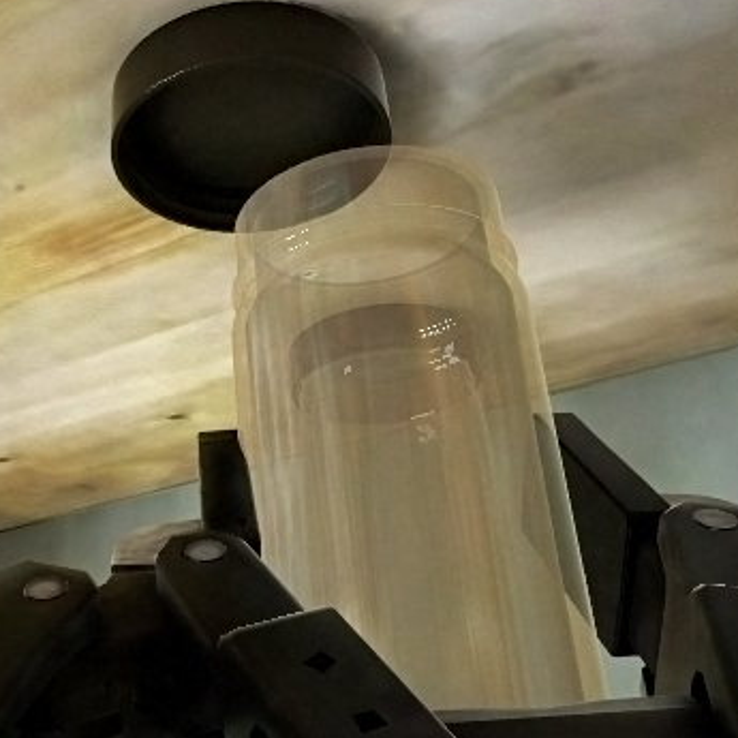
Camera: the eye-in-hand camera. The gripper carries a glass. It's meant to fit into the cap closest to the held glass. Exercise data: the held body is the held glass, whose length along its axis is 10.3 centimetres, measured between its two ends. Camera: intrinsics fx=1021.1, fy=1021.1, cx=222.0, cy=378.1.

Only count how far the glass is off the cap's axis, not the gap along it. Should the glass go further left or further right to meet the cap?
left
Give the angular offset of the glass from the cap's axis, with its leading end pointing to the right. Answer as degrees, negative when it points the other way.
-1
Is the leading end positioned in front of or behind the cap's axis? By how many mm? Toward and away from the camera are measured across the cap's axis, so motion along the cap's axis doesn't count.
Behind, 2.6 mm
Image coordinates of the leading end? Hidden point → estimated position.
(364, 225)
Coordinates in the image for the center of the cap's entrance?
(251, 156)
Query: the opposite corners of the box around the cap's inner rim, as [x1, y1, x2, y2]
[116, 61, 386, 230]
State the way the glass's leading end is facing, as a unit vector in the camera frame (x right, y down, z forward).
[-0.05, -0.91, 0.41]
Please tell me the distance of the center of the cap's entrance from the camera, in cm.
18.4 cm
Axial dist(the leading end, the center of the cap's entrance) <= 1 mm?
No
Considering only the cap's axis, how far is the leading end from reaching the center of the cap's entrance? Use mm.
15.3 mm
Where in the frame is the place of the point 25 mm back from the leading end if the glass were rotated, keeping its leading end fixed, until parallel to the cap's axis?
(380, 357)
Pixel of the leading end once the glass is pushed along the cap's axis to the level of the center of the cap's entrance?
(356, 153)
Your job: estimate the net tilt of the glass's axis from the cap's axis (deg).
1 degree
